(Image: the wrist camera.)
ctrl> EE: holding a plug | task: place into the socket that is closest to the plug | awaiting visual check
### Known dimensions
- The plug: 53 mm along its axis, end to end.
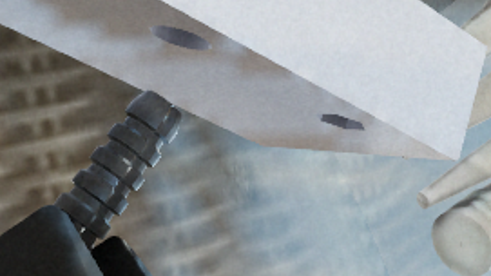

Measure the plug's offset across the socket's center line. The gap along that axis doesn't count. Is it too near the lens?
No
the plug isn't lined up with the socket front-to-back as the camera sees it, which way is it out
back, away from the camera
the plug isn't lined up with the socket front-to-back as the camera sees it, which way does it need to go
forward, toward the camera
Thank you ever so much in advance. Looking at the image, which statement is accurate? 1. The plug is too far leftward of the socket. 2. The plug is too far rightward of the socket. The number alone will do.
2
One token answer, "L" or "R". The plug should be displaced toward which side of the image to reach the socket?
L
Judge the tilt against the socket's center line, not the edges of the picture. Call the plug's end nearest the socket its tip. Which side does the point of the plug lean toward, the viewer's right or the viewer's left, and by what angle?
The viewer's right, 19°
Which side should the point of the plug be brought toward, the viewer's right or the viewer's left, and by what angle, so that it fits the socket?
The viewer's left, 19°
